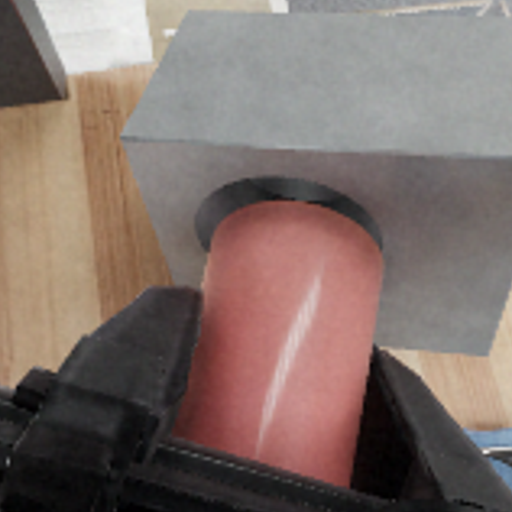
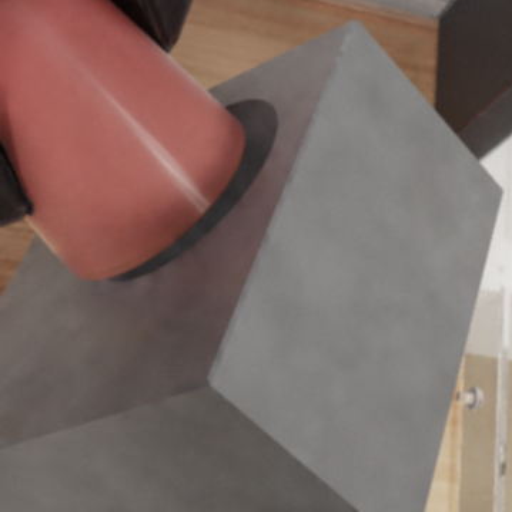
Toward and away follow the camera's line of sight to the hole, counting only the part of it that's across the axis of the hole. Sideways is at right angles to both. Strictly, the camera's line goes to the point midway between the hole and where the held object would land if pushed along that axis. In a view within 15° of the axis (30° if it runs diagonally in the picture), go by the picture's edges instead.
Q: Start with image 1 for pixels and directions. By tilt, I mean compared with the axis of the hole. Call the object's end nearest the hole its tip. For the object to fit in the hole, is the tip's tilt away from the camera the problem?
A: Yes
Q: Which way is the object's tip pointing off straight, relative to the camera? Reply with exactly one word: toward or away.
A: away
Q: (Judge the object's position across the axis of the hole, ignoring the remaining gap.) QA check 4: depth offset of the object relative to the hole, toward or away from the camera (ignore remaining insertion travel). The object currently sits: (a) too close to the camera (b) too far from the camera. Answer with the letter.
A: b
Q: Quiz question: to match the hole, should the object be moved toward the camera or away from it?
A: Toward it
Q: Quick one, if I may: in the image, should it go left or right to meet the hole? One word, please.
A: left
